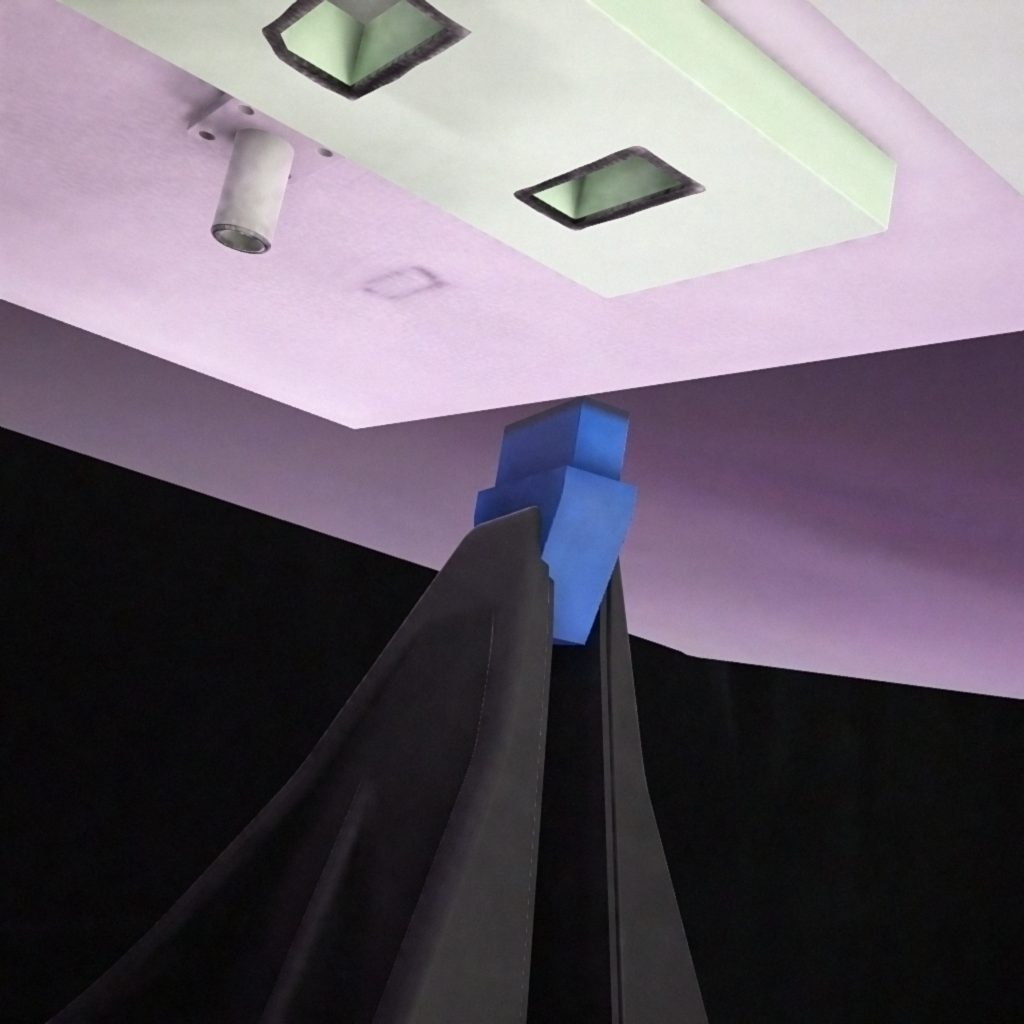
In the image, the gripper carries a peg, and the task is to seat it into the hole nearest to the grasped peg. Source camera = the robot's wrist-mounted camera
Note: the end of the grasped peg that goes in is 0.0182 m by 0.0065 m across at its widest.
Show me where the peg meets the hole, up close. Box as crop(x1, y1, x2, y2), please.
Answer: crop(240, 40, 860, 660)
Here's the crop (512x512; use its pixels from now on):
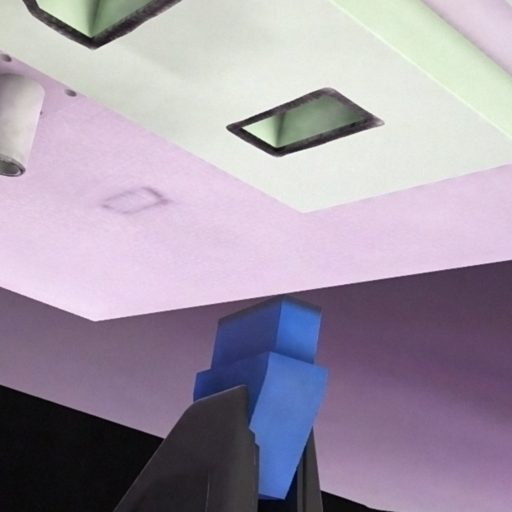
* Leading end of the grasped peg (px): [267, 313]
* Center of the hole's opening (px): [300, 125]
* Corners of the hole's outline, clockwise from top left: [236, 129], [329, 94], [369, 121], [275, 152]
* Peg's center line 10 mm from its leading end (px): [257, 380]
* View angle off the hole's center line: 63°
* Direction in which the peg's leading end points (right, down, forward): [0.16, -0.96, 0.22]
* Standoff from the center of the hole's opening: 30 mm
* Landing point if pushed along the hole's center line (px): [304, 126]
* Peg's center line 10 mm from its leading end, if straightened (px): [254, 380]
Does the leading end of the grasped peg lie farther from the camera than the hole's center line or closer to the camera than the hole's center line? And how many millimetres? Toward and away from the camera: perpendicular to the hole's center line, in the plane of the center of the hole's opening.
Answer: 0 mm
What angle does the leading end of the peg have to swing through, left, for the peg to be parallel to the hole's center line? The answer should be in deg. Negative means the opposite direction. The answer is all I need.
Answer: -2
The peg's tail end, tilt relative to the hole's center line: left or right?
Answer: Right
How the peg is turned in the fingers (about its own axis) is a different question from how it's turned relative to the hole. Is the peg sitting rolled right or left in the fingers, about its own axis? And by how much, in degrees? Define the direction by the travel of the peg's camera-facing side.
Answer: 14° left
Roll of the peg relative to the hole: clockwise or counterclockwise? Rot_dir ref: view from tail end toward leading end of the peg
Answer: Counterclockwise
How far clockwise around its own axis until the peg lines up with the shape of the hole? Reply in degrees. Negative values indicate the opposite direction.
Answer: 11
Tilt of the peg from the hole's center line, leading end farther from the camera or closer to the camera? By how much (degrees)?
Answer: 2° farther
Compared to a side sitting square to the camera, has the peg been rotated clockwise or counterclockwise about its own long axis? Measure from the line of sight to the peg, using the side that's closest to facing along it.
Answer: Clockwise
